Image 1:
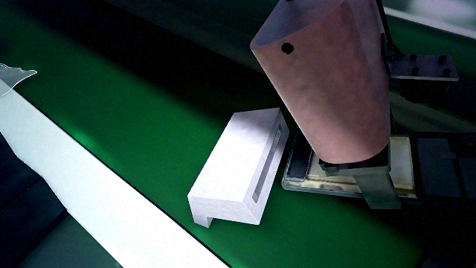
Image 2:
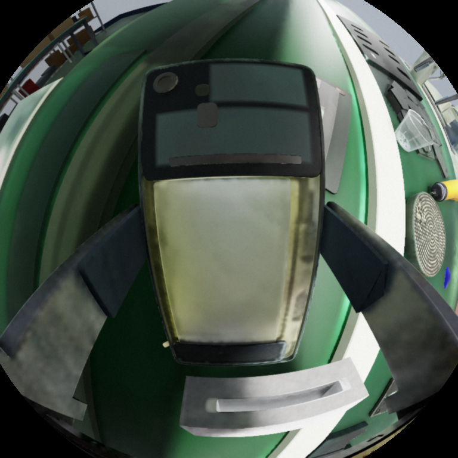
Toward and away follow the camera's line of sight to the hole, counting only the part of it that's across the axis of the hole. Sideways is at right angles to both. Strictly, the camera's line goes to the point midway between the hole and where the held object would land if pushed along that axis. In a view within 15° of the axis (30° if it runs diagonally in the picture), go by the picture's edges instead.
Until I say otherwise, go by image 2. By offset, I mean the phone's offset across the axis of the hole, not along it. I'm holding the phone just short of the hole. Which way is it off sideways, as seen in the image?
Left.

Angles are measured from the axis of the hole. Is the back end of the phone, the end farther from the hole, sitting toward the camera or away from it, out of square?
Away from it

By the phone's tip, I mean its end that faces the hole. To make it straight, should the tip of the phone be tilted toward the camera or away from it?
The tip should be tilted 5° away from the camera.

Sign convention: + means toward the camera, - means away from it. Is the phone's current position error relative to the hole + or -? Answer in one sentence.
The error is -.

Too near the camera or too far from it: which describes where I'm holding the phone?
Too far from it.

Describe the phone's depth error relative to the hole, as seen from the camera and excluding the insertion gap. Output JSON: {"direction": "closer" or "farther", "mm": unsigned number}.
{"direction": "farther", "mm": 18.2}

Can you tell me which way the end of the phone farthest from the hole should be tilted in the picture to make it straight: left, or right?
Right

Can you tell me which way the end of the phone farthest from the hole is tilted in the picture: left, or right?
Left
